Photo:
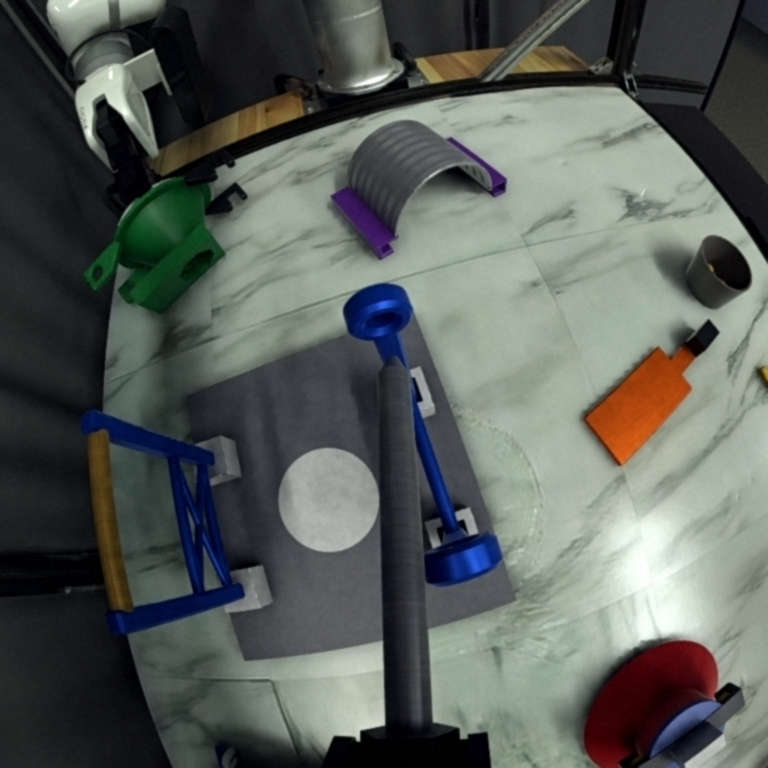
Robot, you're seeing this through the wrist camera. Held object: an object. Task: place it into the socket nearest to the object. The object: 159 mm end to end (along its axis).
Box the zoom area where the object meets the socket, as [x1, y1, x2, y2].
[280, 280, 460, 460]
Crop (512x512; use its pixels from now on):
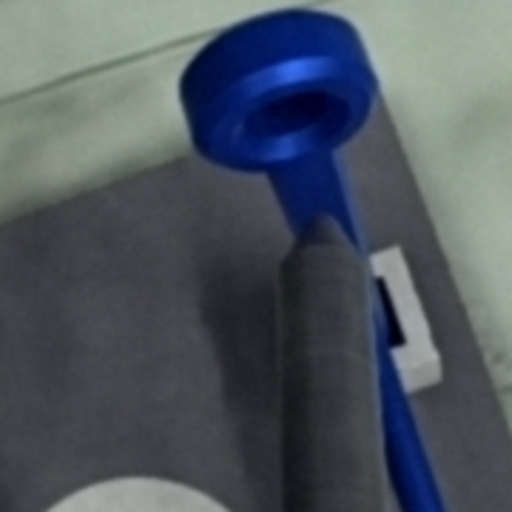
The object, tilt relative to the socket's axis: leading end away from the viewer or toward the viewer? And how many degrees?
away, 21 degrees
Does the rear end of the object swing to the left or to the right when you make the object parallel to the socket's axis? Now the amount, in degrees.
right, 11 degrees
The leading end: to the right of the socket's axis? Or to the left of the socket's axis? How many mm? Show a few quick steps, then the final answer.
Leading end at (320,222), socket at (291,127)
Gap along the axis ≈ 15.5 mm
Pushed straight in, it lands at (287,128)
Its miss has a component of 3.7 px to the left
Scale that way ≈ 7.07 px/mm
Offset = 3.7 / 7.07 = 0.5 mm
Final answer: left, 0.5 mm
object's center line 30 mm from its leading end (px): (329,407)
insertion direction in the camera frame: [-0.29, -0.89, 0.35]
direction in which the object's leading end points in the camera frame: [-0.02, -0.77, 0.64]
